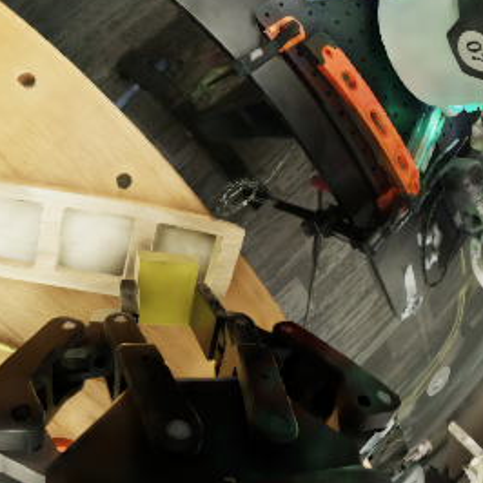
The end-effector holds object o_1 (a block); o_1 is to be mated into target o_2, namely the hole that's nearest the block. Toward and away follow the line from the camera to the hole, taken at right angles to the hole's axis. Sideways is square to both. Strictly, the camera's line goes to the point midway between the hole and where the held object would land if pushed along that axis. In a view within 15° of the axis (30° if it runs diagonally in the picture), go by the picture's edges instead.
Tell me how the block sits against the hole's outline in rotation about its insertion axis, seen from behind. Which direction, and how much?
Counterclockwise, 7 degrees
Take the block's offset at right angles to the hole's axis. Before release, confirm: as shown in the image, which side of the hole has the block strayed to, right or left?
Left
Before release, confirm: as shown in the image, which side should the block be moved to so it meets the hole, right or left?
Right
